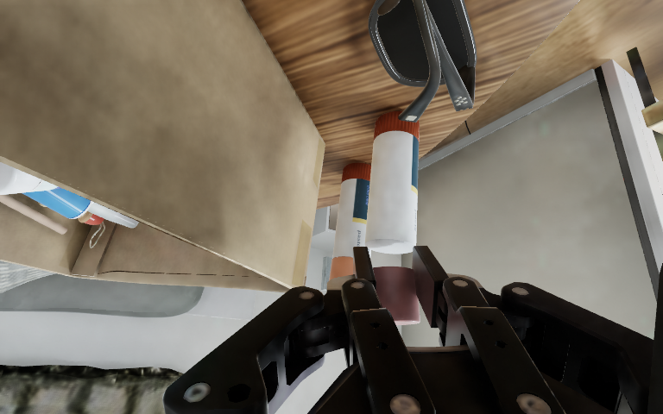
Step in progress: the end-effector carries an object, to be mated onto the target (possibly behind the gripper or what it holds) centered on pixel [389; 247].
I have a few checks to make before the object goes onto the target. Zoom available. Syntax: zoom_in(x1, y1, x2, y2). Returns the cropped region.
zoom_in(320, 210, 430, 320)
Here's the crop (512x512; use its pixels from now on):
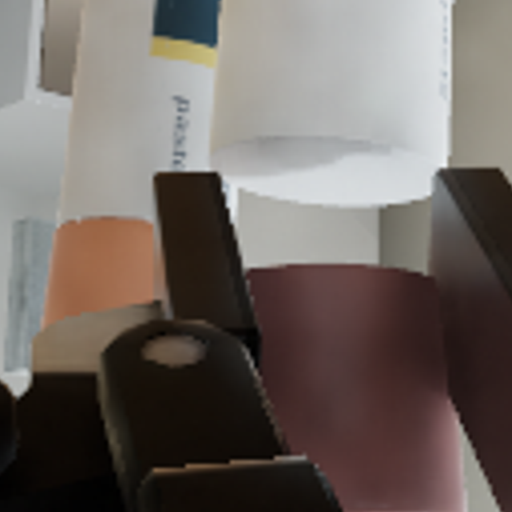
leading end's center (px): (317, 292)
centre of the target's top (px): (325, 173)
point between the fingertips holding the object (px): (321, 252)
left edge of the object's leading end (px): (190, 293)
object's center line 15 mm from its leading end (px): (324, 433)
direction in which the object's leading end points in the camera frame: [0.02, -0.92, 0.39]
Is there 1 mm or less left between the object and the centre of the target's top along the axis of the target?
no
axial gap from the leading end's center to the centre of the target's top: 14.3 mm
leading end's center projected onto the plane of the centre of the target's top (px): (325, 166)
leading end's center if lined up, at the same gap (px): (318, 297)
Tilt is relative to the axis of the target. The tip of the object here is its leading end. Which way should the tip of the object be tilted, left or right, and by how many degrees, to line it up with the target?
Right, 6 degrees
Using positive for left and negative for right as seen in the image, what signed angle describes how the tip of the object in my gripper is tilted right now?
6°
